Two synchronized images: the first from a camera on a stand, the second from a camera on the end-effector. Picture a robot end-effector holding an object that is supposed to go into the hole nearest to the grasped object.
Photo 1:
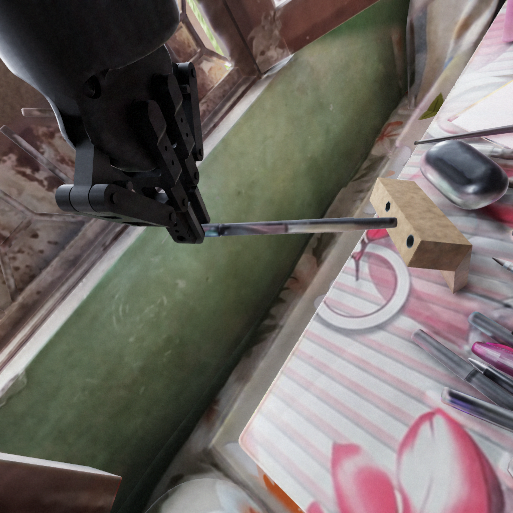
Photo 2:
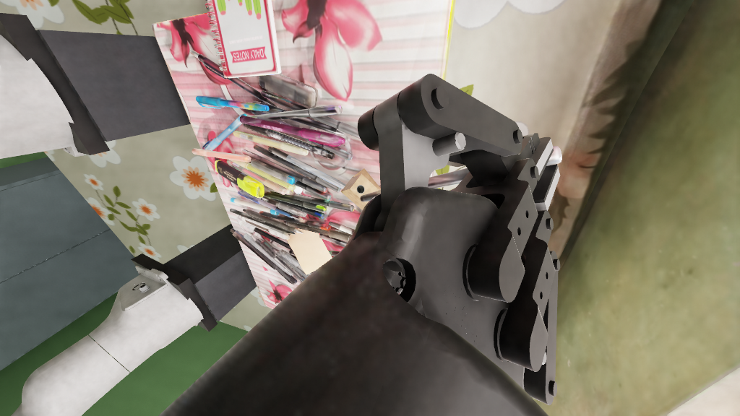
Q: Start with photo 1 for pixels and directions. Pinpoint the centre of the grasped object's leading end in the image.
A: x=397, y=222

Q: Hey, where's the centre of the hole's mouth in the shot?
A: x=410, y=241

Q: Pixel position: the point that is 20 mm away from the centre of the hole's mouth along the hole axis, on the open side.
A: x=379, y=238

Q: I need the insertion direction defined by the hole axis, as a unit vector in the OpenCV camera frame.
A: [0.99, 0.09, 0.04]

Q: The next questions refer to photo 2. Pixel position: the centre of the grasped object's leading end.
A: x=361, y=198

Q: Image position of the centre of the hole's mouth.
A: x=360, y=189

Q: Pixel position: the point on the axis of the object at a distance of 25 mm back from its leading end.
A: x=380, y=194

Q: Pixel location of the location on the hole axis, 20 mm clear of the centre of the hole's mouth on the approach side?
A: x=368, y=187

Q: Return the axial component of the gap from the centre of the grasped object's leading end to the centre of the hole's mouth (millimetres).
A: 11.1

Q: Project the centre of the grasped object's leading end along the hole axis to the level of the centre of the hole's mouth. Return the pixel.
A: x=357, y=199

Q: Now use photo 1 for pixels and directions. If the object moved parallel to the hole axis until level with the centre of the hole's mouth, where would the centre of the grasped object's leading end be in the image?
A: x=414, y=224

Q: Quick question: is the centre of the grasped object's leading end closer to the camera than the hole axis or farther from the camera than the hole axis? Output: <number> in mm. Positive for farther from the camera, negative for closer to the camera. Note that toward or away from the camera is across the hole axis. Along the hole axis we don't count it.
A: -1.6

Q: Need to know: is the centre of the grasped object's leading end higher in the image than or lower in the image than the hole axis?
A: higher

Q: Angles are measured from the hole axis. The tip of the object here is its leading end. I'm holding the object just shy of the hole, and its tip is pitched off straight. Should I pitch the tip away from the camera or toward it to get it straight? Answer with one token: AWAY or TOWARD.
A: AWAY

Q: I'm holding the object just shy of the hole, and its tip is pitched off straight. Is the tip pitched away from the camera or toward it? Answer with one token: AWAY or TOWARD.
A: TOWARD

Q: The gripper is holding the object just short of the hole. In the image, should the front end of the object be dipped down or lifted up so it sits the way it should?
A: down

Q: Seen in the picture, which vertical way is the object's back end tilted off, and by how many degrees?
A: Down, 8.2°

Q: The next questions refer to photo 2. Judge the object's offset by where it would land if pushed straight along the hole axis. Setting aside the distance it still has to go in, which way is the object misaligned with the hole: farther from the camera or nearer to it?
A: Nearer
